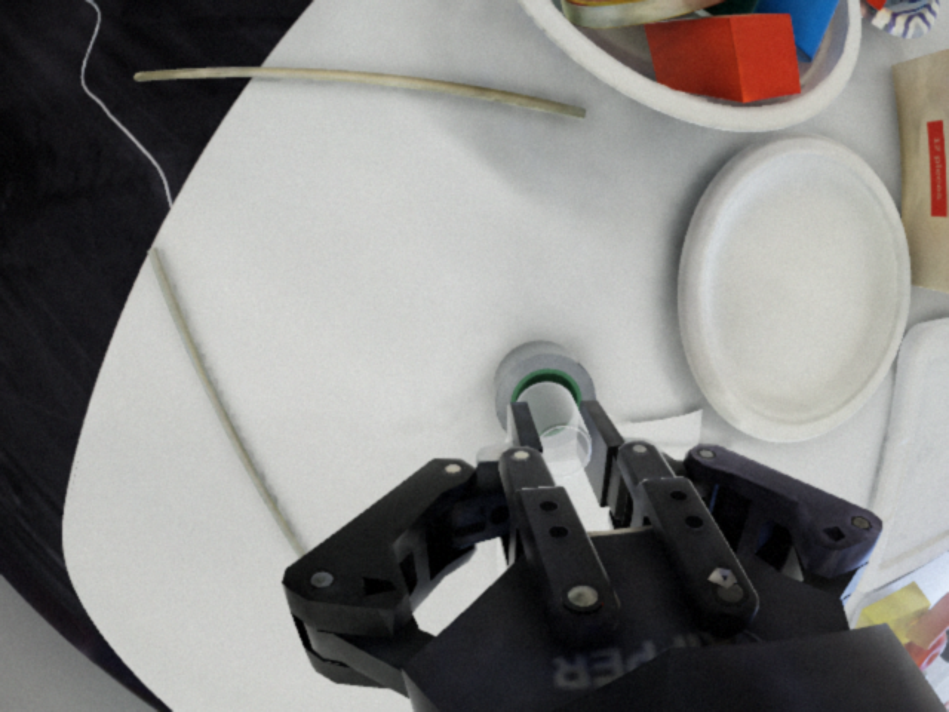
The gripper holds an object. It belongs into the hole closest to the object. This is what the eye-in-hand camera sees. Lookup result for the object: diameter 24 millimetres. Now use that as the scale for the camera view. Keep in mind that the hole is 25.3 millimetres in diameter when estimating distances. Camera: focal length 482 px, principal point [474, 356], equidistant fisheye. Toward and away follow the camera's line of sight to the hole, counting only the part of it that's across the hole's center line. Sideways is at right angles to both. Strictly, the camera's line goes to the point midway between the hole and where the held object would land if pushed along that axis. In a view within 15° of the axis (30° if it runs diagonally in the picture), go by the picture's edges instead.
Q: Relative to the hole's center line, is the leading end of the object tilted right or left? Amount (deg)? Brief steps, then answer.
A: Leading end at [545, 411]
30 mm back along its center line: [559, 446]
If it were straight, that would be at [557, 443]
The difference has a component of 1.0 px right
At about 3.03 px/mm, that's 1.0 / 3.03 = 0.3 mm
Its back end leans asin(0.3 / 30) = 1° that way, so its leading end points left
So: left, 1°
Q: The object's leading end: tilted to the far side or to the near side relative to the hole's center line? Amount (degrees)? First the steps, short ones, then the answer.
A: Leading end at [545, 411]
30 mm back along its center line: [559, 446]
If it were straight, that would be at [557, 443]
The difference has a component of 4.3 px to the far side
At about 2.69 px/mm, that's 4.3 / 2.69 = 1.6 mm
Its back end leans asin(1.6 / 30) = 3° that way, so its leading end points to the near side
So: near side, 3°
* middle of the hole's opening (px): [546, 403]
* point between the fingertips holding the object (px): [551, 424]
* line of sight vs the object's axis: 25°
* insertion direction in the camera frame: [0.00, -0.25, 0.97]
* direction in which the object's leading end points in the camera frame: [-0.03, -0.29, 0.96]
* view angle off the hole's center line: 22°
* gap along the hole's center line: 7.3 mm
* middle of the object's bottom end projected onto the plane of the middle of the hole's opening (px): [542, 404]
